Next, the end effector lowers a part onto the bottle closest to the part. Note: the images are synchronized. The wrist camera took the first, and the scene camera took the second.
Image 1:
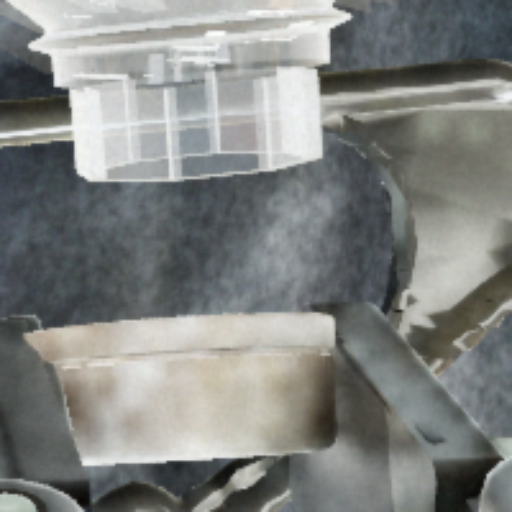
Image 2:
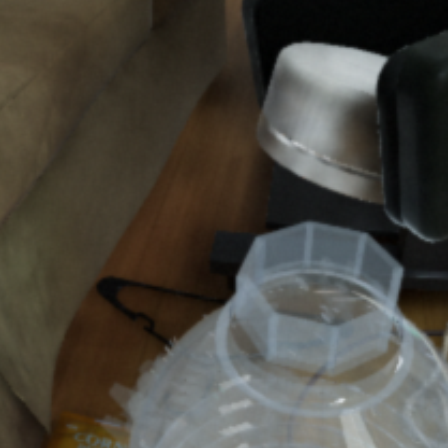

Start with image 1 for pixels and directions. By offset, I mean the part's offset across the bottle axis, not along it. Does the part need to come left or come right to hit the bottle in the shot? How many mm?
Right, 3.2 mm

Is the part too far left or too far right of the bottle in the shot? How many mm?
Left, 3.2 mm

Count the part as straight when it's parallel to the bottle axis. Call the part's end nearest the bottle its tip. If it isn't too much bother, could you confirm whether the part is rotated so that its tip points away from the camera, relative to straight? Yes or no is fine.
Yes

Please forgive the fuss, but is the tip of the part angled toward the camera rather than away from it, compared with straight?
No

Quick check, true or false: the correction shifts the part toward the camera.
False

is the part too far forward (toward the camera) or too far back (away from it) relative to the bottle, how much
too far forward, 8.3 mm

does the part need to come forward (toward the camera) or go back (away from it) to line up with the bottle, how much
back, 8.3 mm
